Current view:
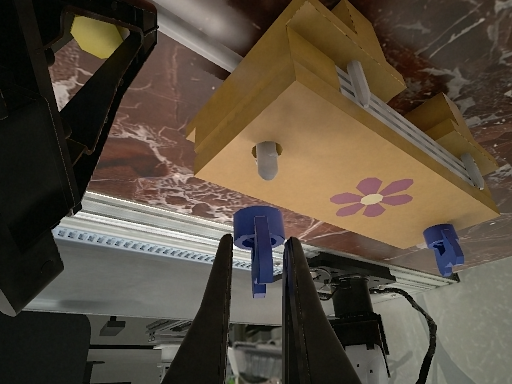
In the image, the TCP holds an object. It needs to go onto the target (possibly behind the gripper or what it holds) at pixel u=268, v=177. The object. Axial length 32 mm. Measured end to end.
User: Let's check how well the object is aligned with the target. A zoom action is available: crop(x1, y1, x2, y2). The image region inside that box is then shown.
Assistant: crop(190, 140, 360, 310)
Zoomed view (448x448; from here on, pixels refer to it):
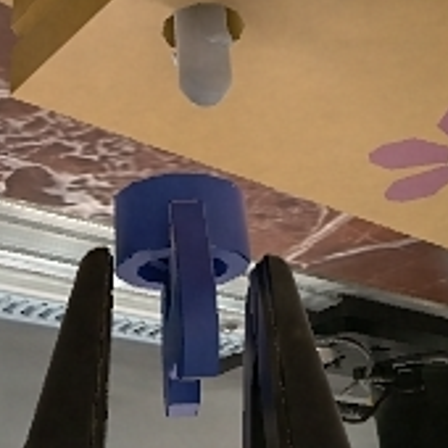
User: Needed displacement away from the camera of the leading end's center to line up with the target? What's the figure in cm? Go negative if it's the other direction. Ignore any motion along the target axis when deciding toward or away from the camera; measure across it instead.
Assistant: -0.40
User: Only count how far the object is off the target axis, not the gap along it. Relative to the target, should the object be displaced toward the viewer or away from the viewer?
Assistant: Toward the viewer
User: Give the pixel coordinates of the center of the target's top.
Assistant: (207, 99)
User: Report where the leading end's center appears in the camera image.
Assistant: (178, 198)
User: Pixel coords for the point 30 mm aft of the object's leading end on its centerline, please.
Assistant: (189, 385)
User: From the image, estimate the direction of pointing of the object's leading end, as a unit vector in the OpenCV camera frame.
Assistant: [-0.05, -0.89, 0.46]
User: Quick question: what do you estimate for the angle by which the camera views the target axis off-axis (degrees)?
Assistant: 57 deg
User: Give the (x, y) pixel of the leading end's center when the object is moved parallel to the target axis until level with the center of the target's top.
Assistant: (173, 114)
